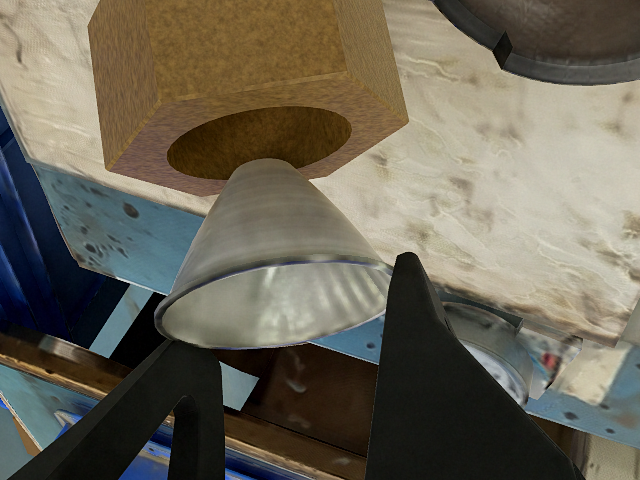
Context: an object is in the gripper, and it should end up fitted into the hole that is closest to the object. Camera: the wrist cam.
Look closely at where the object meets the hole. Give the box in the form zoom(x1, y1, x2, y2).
zoom(120, 30, 450, 360)
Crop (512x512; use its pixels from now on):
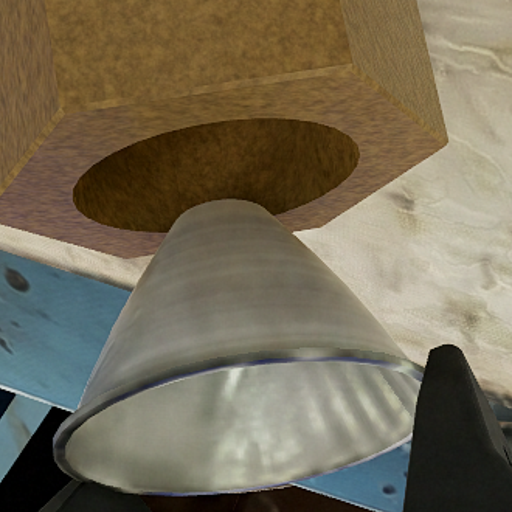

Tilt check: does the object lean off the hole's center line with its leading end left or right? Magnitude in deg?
Right, 1 deg

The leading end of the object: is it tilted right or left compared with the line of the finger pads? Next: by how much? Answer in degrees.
Right, 1 deg

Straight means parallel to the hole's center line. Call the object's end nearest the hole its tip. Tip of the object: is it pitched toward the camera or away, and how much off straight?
Away, 12°

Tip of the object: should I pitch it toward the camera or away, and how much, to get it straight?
Toward, 12°

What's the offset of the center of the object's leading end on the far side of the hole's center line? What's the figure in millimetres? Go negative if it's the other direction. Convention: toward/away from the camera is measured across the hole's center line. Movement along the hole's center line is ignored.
+11

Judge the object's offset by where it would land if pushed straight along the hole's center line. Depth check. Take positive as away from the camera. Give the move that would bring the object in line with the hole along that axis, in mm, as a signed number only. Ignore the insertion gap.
-11

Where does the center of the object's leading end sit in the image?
[222, 225]

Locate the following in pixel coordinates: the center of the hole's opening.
[218, 182]

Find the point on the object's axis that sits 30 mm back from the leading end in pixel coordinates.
[251, 428]

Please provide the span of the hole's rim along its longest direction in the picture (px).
291 px

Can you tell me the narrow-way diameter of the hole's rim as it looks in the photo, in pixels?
105 px

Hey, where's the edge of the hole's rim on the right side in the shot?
[359, 158]

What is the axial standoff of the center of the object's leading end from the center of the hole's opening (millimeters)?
2 mm

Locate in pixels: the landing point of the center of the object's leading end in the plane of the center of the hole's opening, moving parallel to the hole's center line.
[219, 210]

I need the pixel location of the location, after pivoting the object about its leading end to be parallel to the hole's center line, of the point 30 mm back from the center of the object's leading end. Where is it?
[259, 438]
